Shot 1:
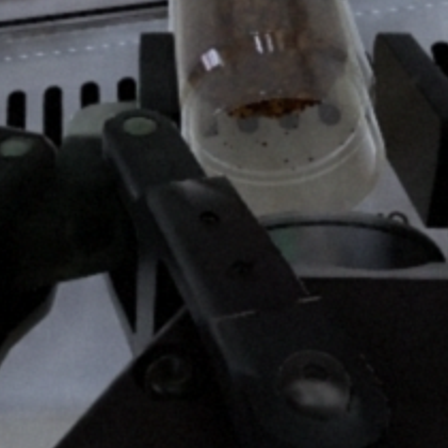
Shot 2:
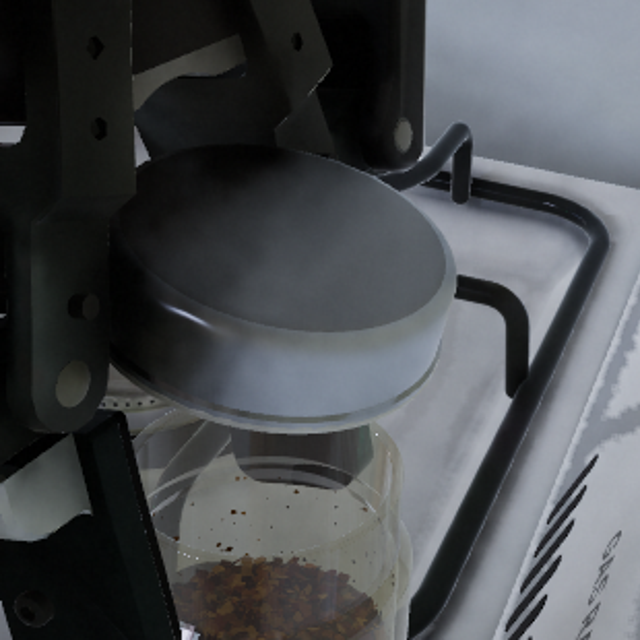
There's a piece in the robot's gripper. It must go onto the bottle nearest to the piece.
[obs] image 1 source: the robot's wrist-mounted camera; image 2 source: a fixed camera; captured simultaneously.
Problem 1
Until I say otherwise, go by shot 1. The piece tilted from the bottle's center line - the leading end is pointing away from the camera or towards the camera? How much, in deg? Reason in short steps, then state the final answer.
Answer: Leading end at (303, 276)
10 mm back along its center line: (312, 337)
If it were straight, that would be at (312, 331)
The difference has a component of 7.3 px away from the camera
At about 3.77 px/mm, that's 7.3 / 3.77 = 1.9 mm
Its back end leans asin(1.9 / 10) = 11° that way, so its leading end points towards the camera
Final answer: towards, 11°
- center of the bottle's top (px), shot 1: (283, 166)
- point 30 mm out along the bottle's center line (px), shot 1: (307, 303)
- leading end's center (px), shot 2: (267, 318)
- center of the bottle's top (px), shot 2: (263, 468)
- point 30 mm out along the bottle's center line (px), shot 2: (267, 283)
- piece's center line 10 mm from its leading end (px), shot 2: (282, 256)
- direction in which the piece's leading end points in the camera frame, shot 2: [-0.33, 0.82, 0.47]
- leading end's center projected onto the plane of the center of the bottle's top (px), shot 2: (264, 468)
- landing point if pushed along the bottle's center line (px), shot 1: (283, 166)
